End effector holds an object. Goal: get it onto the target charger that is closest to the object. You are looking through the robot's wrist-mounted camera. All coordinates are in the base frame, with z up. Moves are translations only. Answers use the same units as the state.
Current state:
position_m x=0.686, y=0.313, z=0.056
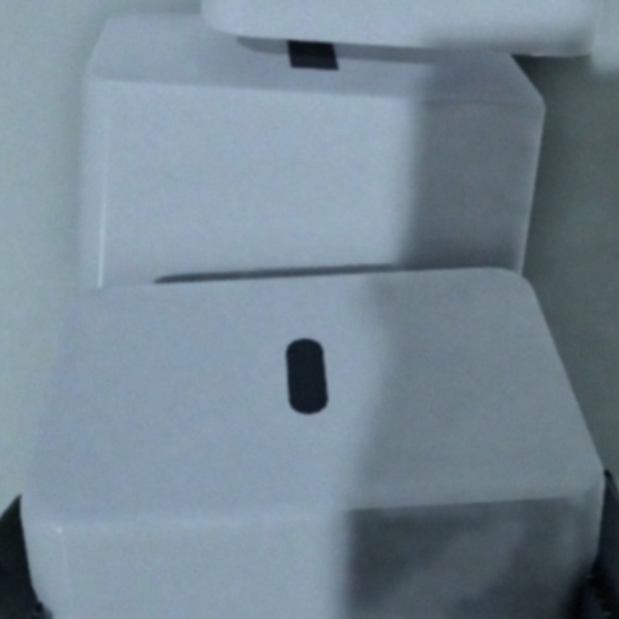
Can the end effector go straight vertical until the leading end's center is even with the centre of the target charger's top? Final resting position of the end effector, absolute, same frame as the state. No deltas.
x=0.686, y=0.313, z=0.042
